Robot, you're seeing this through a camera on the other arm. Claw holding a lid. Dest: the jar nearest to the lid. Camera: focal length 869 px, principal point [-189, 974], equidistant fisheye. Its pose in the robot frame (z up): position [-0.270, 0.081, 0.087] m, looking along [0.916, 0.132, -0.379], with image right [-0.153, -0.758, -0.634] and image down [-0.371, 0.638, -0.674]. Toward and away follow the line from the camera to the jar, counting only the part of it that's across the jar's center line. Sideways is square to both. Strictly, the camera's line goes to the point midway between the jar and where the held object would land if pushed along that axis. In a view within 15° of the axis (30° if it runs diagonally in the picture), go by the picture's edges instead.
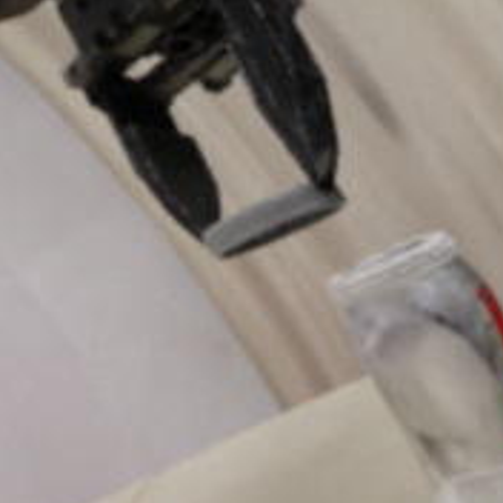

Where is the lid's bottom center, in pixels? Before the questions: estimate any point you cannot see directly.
[281, 231]

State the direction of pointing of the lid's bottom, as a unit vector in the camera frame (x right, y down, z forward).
[0.55, 0.75, 0.38]

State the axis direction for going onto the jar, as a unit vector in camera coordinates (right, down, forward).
[0.63, 0.67, 0.38]

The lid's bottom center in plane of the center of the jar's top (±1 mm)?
no

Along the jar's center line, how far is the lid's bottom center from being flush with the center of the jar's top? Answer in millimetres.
20.0 mm

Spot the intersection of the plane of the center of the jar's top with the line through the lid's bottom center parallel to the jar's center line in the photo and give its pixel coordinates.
[316, 283]

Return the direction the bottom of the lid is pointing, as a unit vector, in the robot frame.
[-0.02, 0.11, -0.99]

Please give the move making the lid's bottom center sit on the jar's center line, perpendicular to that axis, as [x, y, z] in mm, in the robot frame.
[-28.6, -6.1, 0.0]

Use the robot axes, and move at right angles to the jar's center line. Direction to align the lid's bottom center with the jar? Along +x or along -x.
-x

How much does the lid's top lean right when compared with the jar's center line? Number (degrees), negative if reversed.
+3

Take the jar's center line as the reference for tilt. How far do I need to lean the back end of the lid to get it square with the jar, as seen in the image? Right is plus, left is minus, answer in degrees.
-3°

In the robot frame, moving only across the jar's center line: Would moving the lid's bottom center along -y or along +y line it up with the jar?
-y

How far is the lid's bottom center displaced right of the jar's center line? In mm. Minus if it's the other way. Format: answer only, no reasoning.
-25.6

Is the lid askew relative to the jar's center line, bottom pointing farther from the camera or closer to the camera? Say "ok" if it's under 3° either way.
closer

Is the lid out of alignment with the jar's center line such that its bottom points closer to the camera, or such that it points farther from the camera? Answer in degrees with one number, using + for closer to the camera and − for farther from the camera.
+5

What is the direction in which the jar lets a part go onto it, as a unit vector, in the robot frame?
[0.00, 0.00, -1.00]
